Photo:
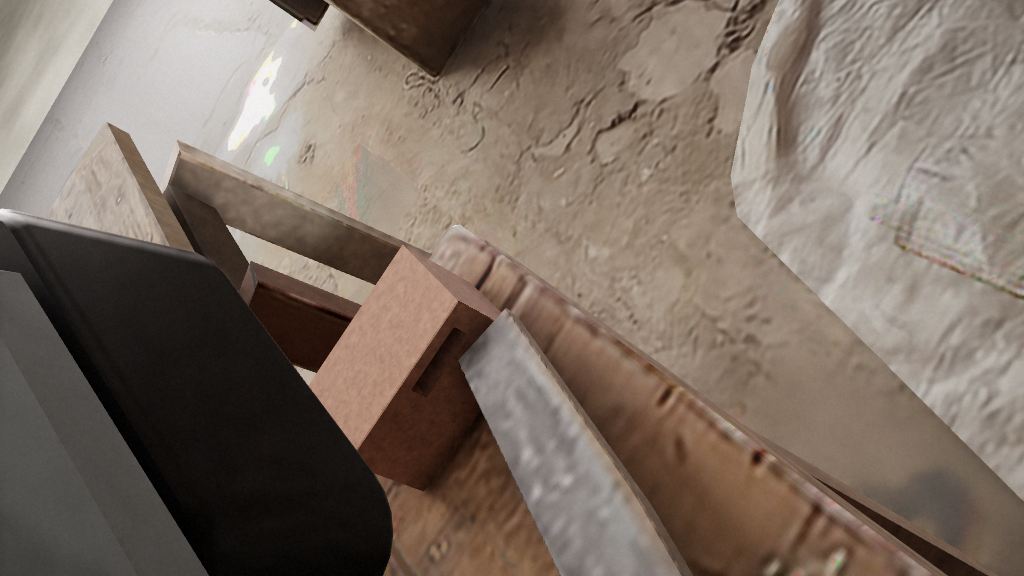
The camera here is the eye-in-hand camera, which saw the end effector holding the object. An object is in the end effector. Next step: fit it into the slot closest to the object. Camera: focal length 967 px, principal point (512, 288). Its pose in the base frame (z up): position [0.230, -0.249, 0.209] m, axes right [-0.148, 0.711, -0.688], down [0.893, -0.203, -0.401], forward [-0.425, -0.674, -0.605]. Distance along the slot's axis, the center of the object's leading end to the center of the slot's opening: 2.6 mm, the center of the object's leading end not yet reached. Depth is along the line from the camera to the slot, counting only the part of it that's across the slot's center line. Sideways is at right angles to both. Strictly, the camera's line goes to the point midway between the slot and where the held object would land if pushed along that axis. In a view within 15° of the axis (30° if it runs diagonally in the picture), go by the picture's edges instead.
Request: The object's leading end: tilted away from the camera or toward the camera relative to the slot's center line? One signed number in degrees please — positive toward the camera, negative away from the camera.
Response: -6
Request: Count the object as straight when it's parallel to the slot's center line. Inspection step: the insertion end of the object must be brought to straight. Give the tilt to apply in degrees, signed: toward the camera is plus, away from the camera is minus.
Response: 6°
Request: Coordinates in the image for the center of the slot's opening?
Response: (440, 362)
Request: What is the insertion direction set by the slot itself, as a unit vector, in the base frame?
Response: [-0.63, -0.77, 0.00]
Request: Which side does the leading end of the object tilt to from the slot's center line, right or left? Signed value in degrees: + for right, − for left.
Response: +8
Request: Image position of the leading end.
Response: (487, 336)
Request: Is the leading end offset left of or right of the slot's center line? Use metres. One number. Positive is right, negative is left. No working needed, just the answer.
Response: +0.015
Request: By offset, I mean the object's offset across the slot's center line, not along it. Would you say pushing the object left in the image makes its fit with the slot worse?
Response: No
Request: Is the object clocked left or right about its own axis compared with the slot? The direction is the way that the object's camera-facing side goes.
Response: right
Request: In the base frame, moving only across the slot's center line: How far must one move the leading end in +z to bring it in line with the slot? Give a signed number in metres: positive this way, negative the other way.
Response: +0.007
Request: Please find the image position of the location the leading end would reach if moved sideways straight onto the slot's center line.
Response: (444, 366)
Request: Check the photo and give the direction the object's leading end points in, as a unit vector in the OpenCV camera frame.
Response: [-0.29, -0.43, 0.85]
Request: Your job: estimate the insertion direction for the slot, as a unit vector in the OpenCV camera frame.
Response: [-0.46, -0.41, 0.79]
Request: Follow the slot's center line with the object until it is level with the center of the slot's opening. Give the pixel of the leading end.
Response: (483, 332)
